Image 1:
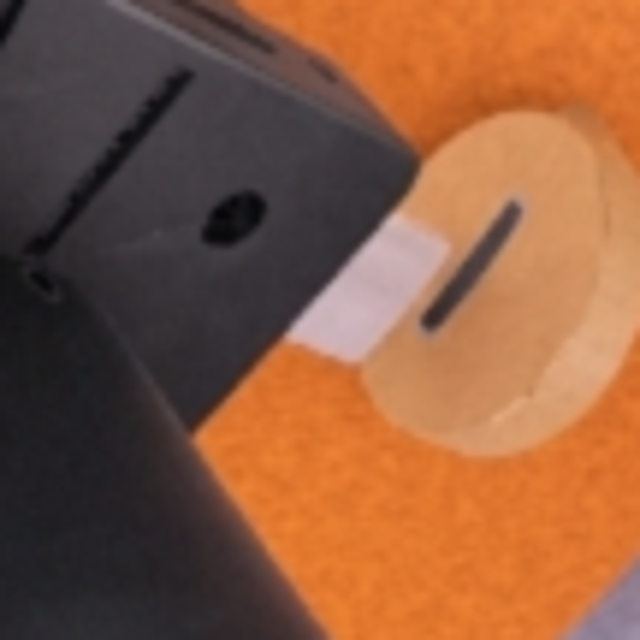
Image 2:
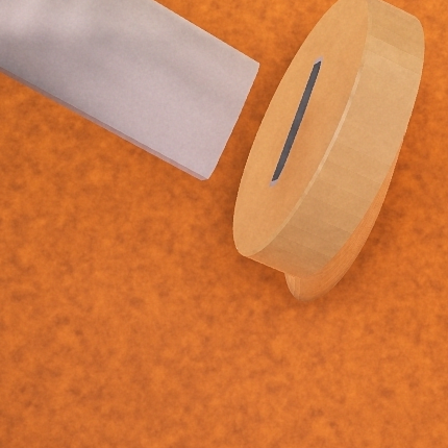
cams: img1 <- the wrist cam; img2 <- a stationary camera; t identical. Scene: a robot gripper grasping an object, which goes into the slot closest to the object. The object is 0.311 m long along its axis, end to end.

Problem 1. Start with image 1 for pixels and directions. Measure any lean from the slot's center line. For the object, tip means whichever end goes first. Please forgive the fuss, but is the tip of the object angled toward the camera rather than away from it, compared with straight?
No
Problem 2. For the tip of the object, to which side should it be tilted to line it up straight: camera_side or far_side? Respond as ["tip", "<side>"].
["tip", "camera_side"]
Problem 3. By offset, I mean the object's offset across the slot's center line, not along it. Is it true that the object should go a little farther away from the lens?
Yes
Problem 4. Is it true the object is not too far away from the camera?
Yes
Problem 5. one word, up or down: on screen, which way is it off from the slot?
down
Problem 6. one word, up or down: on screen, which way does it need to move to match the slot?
up
